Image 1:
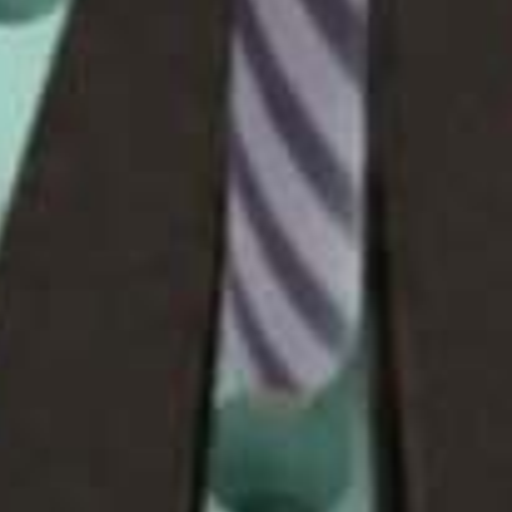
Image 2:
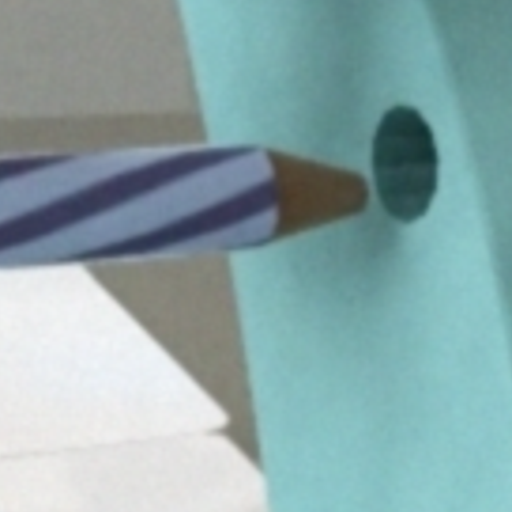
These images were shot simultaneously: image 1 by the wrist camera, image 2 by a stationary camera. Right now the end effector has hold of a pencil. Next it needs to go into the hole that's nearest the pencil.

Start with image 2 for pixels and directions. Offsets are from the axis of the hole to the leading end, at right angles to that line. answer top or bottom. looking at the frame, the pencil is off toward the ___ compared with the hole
bottom
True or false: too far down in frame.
True
